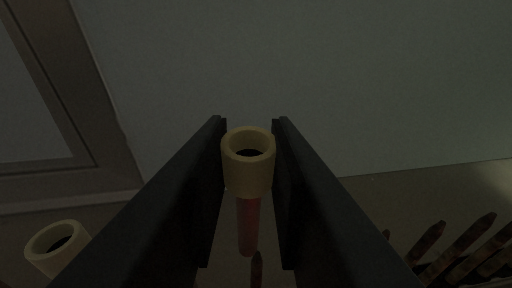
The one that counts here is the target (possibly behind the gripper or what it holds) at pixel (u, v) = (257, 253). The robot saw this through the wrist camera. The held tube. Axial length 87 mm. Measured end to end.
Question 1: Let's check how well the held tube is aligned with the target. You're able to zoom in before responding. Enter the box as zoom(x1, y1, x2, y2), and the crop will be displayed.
zoom(200, 188, 300, 288)
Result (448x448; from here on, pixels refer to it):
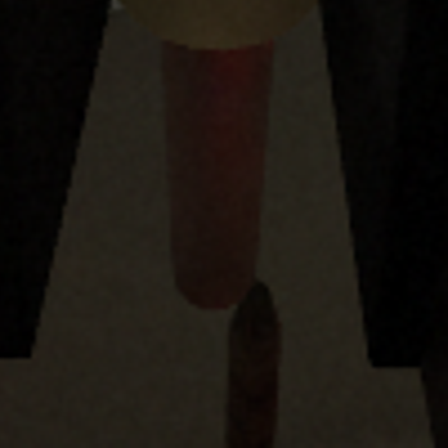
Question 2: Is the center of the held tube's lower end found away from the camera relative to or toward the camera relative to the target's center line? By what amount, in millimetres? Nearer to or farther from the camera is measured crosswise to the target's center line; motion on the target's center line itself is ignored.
toward, 3.7 mm
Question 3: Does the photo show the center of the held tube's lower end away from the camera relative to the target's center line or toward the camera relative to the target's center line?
toward
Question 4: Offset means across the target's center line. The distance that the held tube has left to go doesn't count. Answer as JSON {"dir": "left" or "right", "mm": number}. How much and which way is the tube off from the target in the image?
{"dir": "left", "mm": 6.3}
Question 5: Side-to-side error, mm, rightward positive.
-6.3 mm
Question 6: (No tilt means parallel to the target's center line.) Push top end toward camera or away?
away
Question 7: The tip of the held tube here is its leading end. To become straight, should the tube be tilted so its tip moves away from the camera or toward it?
It should be tilted so its tip moves toward the camera.
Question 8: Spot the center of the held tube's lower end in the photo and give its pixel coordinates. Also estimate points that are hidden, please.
(214, 265)
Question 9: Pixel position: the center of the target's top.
(256, 292)
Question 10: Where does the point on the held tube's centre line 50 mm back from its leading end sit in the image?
(217, 55)
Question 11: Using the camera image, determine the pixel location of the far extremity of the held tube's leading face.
(216, 223)
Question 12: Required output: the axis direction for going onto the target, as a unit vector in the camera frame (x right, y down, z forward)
[-0.02, 0.83, 0.56]
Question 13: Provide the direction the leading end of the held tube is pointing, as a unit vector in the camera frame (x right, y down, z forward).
[-0.03, 0.77, 0.63]
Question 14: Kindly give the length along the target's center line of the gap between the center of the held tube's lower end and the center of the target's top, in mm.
14.1 mm
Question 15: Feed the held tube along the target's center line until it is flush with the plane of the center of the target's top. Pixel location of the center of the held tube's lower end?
(214, 316)
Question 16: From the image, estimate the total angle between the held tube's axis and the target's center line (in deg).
5°
